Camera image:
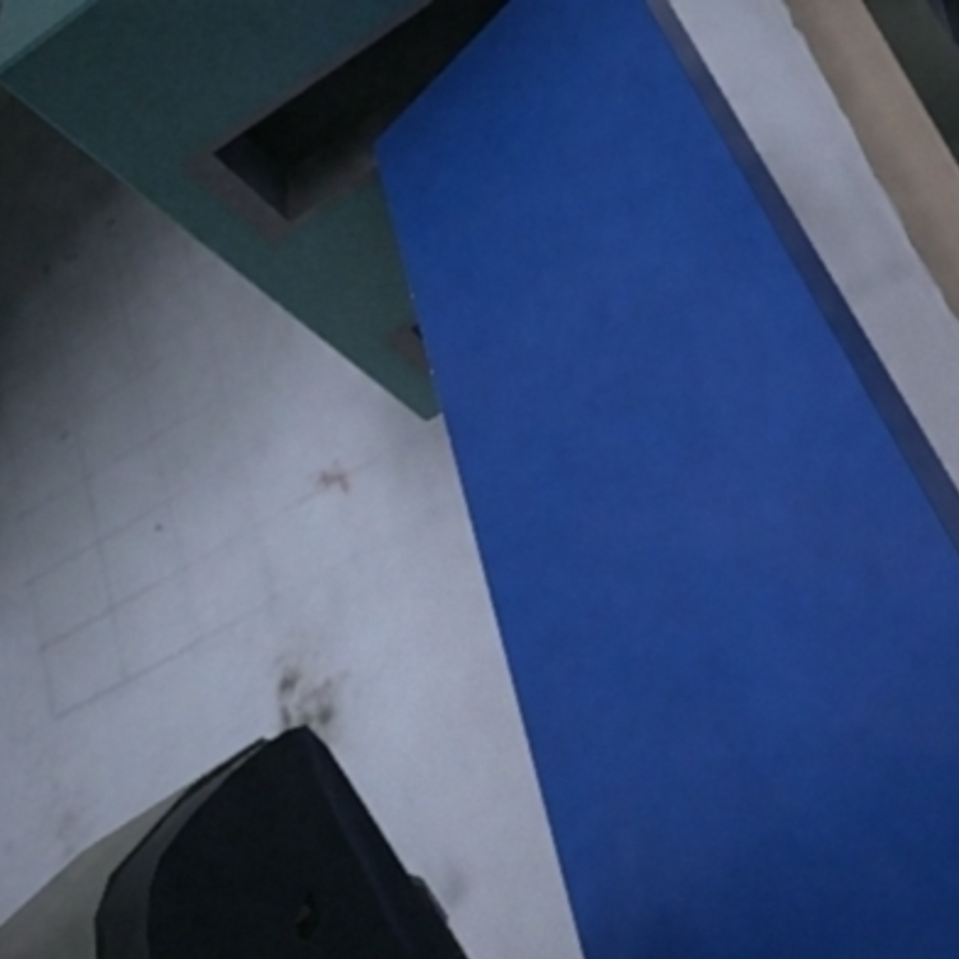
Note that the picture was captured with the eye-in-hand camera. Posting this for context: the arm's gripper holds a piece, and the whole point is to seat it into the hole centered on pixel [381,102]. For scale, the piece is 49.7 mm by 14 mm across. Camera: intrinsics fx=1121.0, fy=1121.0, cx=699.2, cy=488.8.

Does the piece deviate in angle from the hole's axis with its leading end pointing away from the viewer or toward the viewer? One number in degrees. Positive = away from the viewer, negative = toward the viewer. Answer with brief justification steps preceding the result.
Leading end at (510, 61)
50 mm back along its center line: (594, 267)
If it were straight, that would be at (574, 267)
The difference has a component of 4.9 px away from the viewer
At about 5.93 px/mm, that's 4.9 / 5.93 = 0.8 mm
Its back end leans asin(0.8 / 50) = 1° that way, so its leading end points toward the viewer
=> -1
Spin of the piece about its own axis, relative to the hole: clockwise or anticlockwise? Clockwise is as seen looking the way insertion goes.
anticlockwise
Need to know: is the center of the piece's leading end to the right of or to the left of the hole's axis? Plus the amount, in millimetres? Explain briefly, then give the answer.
Leading end at (510, 61), hole at (381, 102)
Gap along the axis ≈ 1.9 mm
Pushed straight in, it lands at (508, 55)
Its miss has a component of 134.5 px to the right
Scale that way ≈ 6.42 px/mm
Offset = 134.5 / 6.42 = 21.0 mm
=> right, 21.0 mm
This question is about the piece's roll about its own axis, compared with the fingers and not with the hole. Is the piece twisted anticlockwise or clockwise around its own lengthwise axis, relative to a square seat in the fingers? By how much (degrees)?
anticlockwise, 14 degrees
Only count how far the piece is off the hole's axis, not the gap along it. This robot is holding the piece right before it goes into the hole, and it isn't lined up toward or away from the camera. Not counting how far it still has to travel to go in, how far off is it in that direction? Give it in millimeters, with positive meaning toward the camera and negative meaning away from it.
+4.0 mm
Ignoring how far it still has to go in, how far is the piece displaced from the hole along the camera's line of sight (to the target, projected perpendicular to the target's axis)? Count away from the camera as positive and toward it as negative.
-4.0 mm
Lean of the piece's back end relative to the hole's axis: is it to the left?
no
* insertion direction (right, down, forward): [-0.27, -0.76, 0.59]
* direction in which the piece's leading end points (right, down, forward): [-0.32, -0.76, 0.57]
